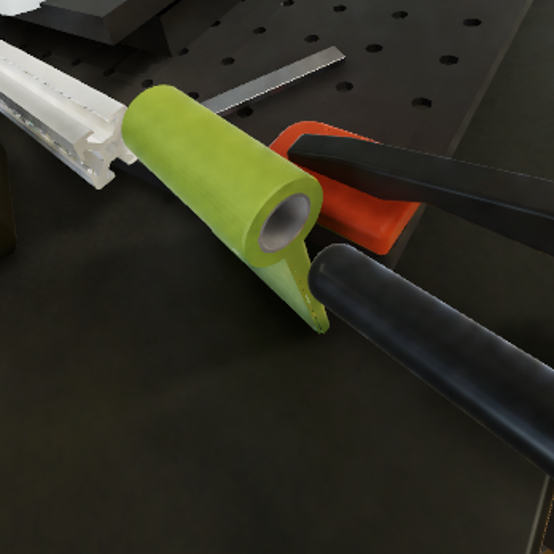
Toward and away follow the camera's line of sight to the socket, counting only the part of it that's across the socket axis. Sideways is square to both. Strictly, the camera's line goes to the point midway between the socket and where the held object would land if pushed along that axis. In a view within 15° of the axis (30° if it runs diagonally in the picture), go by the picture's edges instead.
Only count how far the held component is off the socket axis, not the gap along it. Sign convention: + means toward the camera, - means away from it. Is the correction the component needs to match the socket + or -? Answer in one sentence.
The correction is +.

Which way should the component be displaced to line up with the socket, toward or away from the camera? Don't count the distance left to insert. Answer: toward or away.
toward

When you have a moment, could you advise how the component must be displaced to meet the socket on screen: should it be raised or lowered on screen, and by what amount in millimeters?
Raised, 1.6 mm

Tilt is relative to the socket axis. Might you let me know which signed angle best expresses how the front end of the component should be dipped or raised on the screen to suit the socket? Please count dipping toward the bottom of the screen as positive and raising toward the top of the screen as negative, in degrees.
-5°

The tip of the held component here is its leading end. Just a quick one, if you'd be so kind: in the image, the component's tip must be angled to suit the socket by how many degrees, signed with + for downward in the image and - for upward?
-5°

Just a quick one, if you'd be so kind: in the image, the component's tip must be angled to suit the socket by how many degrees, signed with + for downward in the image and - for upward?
-5°
